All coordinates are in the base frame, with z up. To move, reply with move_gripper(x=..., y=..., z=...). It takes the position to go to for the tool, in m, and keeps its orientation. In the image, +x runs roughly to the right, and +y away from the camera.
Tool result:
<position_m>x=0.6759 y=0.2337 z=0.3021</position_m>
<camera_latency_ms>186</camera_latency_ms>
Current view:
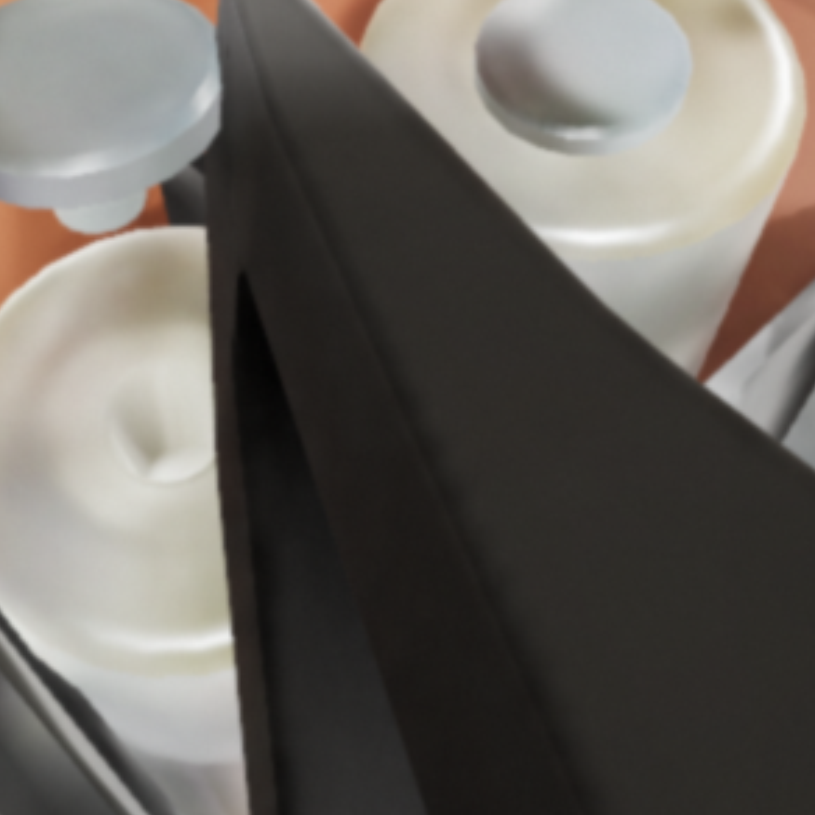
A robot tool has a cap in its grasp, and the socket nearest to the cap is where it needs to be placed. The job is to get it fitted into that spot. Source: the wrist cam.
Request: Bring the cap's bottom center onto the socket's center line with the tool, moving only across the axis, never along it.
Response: move_gripper(x=0.6765, y=0.2320, z=0.3021)
